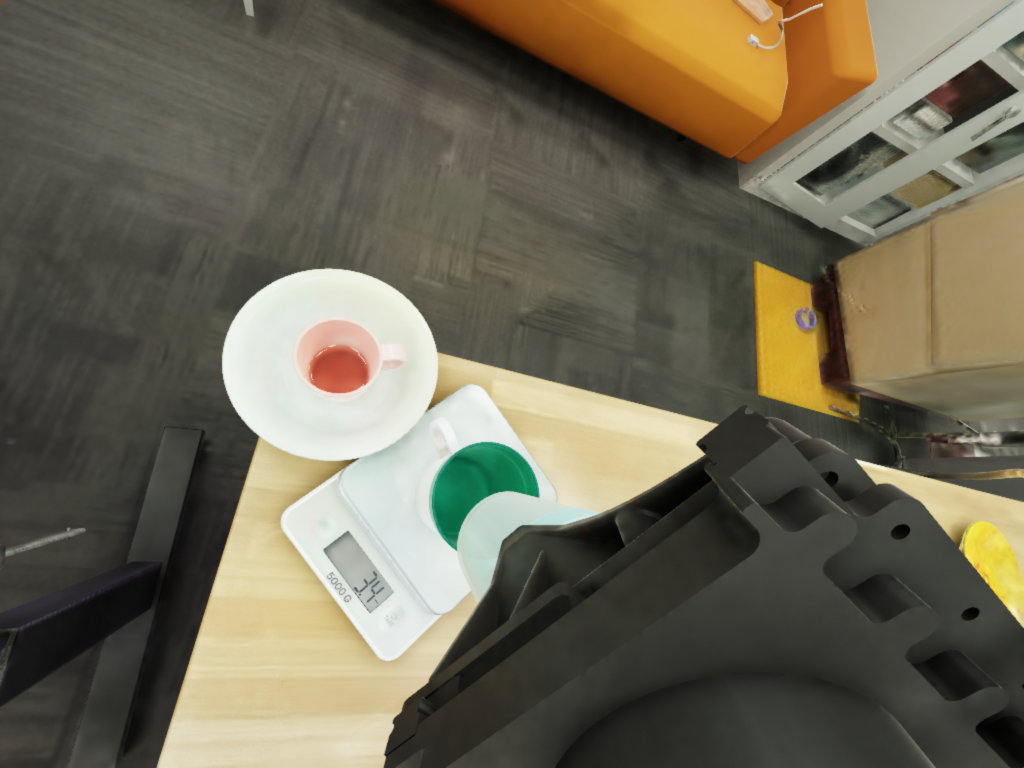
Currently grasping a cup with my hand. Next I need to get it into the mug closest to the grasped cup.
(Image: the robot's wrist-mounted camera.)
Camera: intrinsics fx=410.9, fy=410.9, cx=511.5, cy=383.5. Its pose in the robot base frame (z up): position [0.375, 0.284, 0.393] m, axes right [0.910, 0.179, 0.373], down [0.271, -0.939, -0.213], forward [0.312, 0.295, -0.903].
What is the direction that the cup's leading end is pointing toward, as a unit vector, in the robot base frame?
[-0.12, 0.19, -0.97]
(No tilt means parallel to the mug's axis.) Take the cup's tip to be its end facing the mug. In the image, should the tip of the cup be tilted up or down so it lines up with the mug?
down
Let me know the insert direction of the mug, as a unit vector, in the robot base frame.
[0.00, 0.00, -1.00]
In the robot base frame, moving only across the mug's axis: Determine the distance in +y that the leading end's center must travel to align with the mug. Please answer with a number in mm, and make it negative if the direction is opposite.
21.2
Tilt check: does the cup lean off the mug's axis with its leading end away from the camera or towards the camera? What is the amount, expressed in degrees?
towards, 7°
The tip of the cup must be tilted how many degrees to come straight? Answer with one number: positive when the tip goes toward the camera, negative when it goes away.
-7°
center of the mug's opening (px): (488, 498)
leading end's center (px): (501, 538)
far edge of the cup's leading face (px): (540, 545)
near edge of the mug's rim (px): (436, 485)
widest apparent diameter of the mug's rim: 113 px
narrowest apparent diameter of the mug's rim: 102 px
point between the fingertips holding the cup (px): (519, 537)
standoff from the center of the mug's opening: 29.0 mm
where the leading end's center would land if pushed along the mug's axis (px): (485, 532)
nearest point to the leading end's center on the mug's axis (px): (504, 500)
